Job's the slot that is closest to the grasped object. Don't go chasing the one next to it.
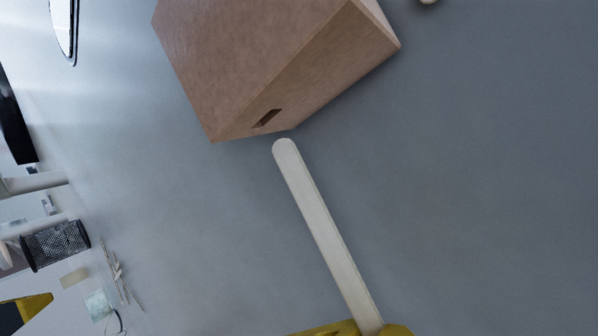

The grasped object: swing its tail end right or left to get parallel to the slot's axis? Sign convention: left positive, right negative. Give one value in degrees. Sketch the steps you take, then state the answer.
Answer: Leading end at x=278, y=139
50 mm back along its center line: x=368, y=320
If it were straight, that would be at x=372, y=321
The difference has a component of 2.5 px left
At about 4.09 px/mm, that's 2.5 / 4.09 = 0.6 mm
Its tail end leans asin(0.6 / 50) = 1° that way, so its leading end points right
Answer: -1

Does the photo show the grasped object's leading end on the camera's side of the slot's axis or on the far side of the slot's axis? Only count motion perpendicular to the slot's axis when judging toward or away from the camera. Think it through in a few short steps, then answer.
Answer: Leading end at x=278, y=139, slot at x=266, y=119
Gap along the axis ≈ 7.3 mm
Pushed straight in, it lands at x=265, y=114
Its miss has a component of 4.5 px towards the camera
Scale that way ≈ 1.25 px/mm
Offset = 4.5 / 1.25 = 3.6 mm
Answer: Camera's side

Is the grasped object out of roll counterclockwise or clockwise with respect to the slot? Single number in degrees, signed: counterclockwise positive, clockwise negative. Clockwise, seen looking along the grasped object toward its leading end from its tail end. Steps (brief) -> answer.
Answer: Across its leading end, its midline runs from x=270, y=144 to x=287, y=134
Matched to the slot, that would run from x=271, y=144 to x=285, y=134
So it's rolled about 16° clockwise
Answer: -16
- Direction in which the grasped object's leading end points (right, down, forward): [-0.45, -0.89, 0.02]
